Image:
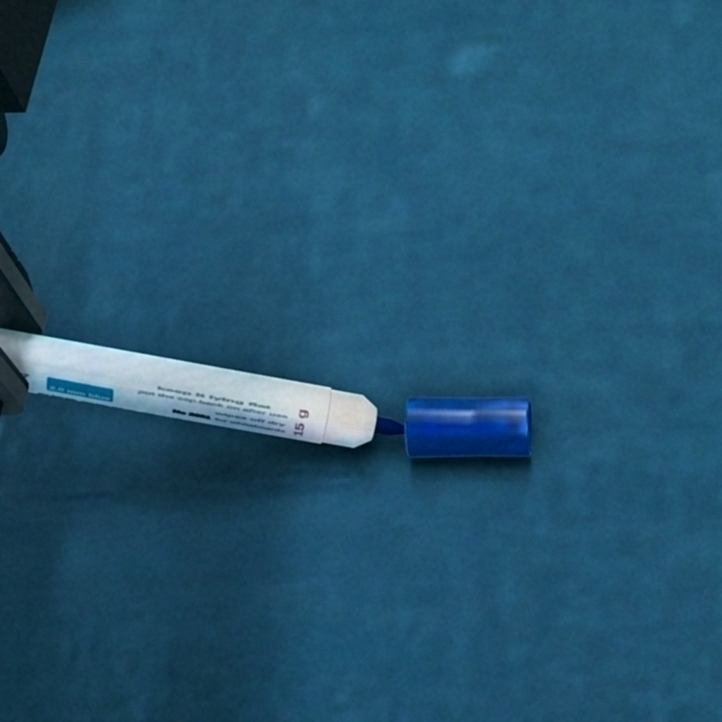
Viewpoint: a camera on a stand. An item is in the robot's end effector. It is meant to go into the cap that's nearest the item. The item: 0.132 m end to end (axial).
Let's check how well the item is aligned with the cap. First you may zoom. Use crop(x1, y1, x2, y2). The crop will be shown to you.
crop(280, 340, 440, 500)
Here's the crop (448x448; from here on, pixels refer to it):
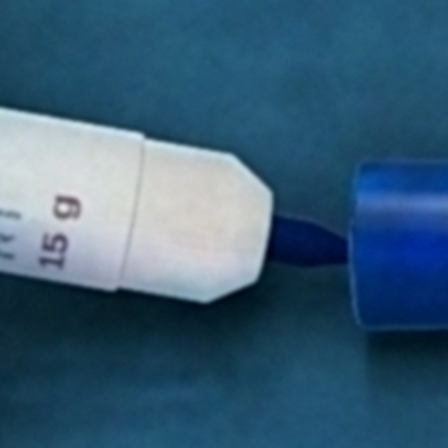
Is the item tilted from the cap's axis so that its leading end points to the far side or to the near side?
far side
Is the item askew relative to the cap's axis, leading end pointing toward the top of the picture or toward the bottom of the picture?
down
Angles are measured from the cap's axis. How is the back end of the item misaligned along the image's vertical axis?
Tilted up
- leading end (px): (351, 252)
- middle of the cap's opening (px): (361, 244)
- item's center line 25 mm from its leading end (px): (74, 202)
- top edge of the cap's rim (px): (361, 166)
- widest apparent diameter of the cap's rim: 154 px
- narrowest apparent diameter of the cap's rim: 22 px
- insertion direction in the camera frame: [0.98, -0.01, -0.18]
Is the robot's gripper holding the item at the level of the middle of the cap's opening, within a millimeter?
yes
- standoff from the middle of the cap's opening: 0.09 cm
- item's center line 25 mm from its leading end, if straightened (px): (76, 253)
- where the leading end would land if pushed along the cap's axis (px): (361, 252)
